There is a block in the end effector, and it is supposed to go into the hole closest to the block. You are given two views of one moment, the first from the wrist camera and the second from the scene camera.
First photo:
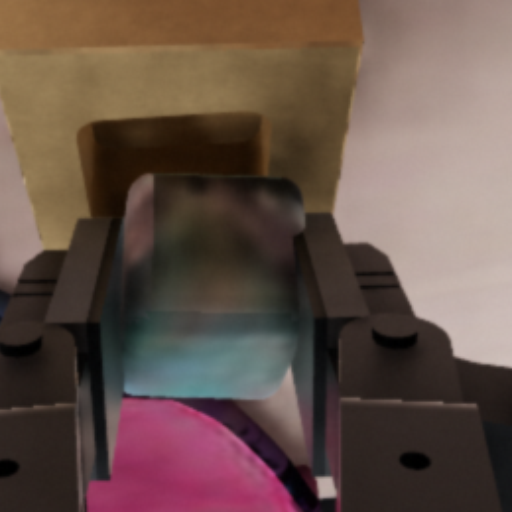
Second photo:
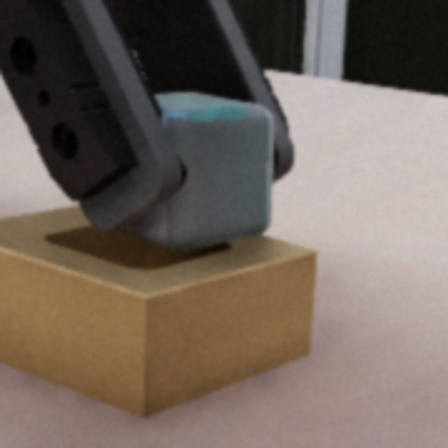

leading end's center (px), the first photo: (205, 216)
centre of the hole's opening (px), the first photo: (175, 172)
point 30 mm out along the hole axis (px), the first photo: (176, 357)
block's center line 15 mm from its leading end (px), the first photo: (207, 300)
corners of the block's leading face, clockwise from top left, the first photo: (134, 160), (300, 171), (268, 264), (121, 255)
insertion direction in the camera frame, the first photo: [-0.01, -0.83, 0.55]
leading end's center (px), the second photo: (186, 233)
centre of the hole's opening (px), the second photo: (139, 242)
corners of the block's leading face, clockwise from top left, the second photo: (92, 228), (193, 214), (278, 237), (178, 255)
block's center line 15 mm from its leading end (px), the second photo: (185, 156)
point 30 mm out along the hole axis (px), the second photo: (142, 86)
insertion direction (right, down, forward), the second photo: [-0.12, 0.93, 0.36]
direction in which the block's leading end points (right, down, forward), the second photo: [-0.07, 0.94, 0.34]
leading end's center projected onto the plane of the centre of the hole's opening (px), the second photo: (185, 247)
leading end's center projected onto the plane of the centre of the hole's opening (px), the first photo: (205, 200)
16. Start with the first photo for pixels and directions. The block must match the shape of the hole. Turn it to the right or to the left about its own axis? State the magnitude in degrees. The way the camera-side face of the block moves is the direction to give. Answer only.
9° left
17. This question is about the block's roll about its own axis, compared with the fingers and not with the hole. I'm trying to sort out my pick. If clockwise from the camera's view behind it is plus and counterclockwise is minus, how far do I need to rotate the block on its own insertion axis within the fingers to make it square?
-9°
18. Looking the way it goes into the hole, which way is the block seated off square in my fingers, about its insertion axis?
Clockwise
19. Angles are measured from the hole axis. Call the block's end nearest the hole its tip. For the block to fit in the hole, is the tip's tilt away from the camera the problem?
Yes
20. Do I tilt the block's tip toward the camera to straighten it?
Yes.
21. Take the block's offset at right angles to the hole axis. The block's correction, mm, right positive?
-4.6 mm
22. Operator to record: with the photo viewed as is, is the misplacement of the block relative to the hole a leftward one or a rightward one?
Rightward
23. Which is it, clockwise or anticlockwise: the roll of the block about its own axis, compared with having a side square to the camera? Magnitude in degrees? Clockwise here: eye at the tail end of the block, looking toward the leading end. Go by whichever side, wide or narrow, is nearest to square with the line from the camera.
9° clockwise
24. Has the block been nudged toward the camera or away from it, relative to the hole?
Away from it
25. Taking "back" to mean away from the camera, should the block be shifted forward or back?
forward
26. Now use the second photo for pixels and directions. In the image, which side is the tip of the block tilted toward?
Right
